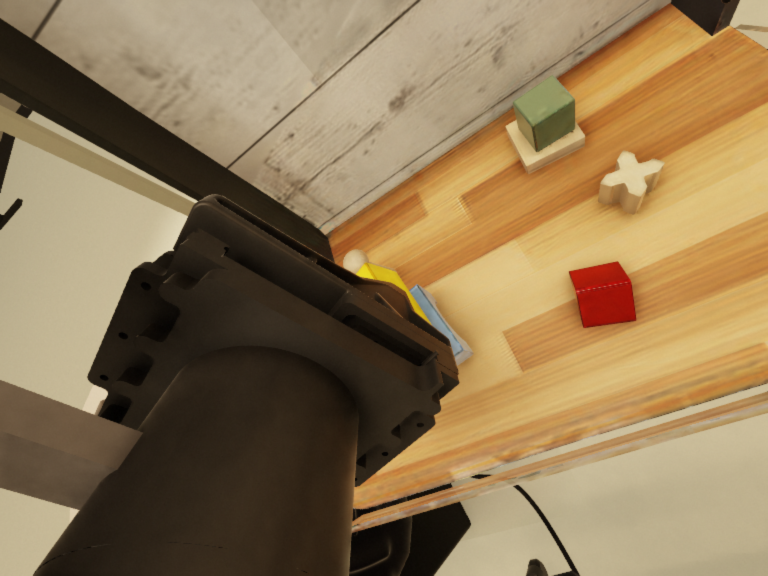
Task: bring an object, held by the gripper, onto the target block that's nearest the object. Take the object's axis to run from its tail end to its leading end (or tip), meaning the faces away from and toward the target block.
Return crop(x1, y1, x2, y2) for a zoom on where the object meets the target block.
crop(340, 270, 520, 450)
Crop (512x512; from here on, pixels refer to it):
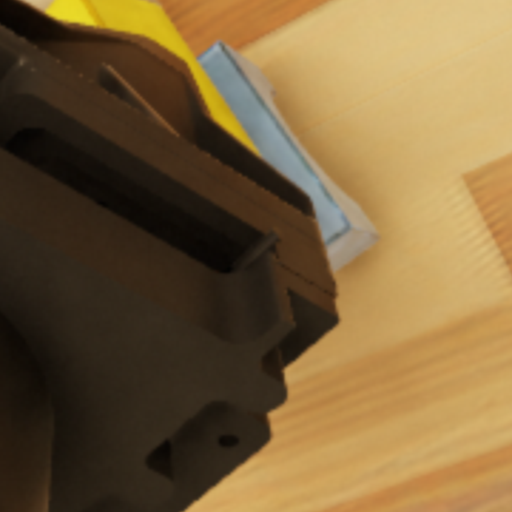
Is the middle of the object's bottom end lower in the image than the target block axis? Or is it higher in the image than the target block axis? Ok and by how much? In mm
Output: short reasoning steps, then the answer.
Leading end at [181, 140], target block at [235, 162]
Gap along the axis ≈ 32.7 mm
Pushed straight on, it lands at [236, 163]
Its miss has a component of 0.1 px down in the image
Scale that way ≈ 3.98 px/mm
Offset = 0.1 / 3.98 = 0.0 mm
So: 0.0 mm
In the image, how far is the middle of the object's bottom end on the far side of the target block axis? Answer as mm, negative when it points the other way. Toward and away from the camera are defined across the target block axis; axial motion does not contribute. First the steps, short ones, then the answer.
Leading end at [181, 140], target block at [235, 162]
Gap along the axis ≈ 32.7 mm
Pushed straight on, it lands at [236, 163]
Its miss has a component of 1.8 px towards the camera
Scale that way ≈ 3.67 px/mm
Offset = 1.8 / 3.67 = 0.5 mm
So: -0.5
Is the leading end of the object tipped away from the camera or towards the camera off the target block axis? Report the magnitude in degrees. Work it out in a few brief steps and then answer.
Leading end at [181, 140]
10 mm back along its center line: [152, 134]
If it were straight, that would be at [161, 131]
The difference has a component of 8.1 px away from the camera
At about 4.09 px/mm, that's 8.1 / 4.09 = 2.0 mm
Its tail end leans asin(2.0 / 10) = 12° that way, so its leading end points towards the camera
So: Towards, 12 degrees
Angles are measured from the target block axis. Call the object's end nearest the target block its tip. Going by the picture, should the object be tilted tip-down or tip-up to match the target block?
tip-down
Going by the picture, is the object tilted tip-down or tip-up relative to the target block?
tip-up
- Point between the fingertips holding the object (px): [113, 105]
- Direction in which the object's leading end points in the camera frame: [0.67, 0.18, 0.72]
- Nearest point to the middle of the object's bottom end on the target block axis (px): [179, 139]
